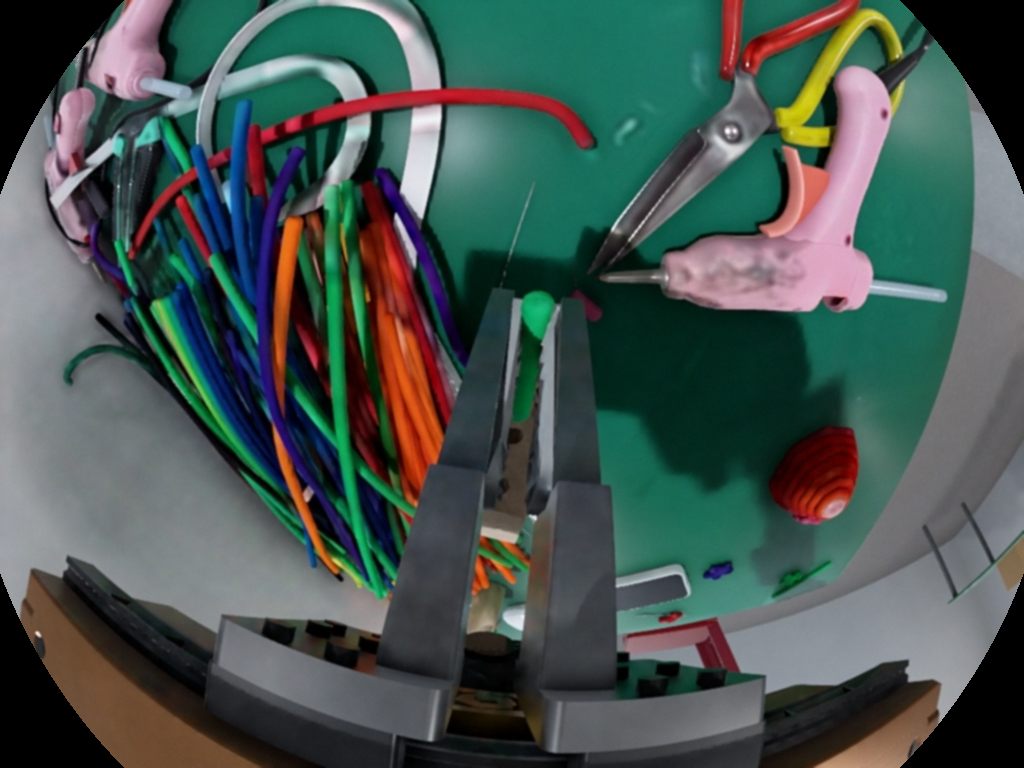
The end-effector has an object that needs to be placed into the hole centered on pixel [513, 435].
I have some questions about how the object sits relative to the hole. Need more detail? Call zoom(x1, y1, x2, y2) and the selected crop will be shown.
zoom(370, 330, 590, 550)
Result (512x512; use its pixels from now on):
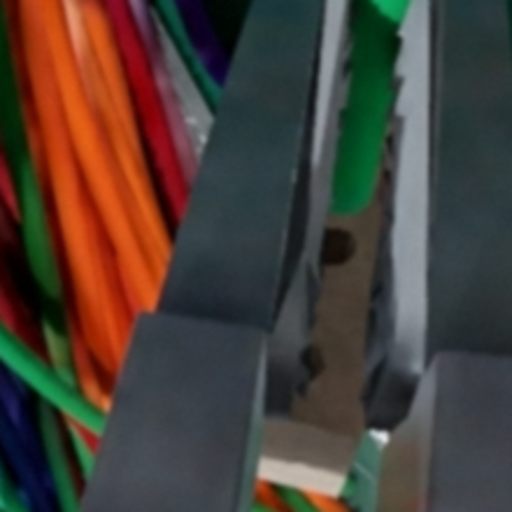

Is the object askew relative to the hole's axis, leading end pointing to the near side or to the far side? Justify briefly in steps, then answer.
Leading end at (345, 198)
30 mm back along its center line: (372, 42)
If it were straight, that would be at (380, 22)
The difference has a component of 19.8 px to the near side
At about 7.41 px/mm, that's 19.8 / 7.41 = 2.7 mm
Its tail end leans asin(2.7 / 30) = 5° that way, so its leading end points to the far side
Final answer: Far side

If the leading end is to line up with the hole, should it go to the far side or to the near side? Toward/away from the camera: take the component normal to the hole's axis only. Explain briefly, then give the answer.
Leading end at (345, 198), hole at (333, 246)
Gap along the axis ≈ 26.5 mm
Pushed straight in, it lands at (324, 298)
Its miss has a component of 53.0 px to the near side
Scale that way ≈ 5.79 px/mm
Offset = 53.0 / 5.79 = 9.2 mm
Final answer: Far side
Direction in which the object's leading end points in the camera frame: [-0.07, 0.55, 0.83]
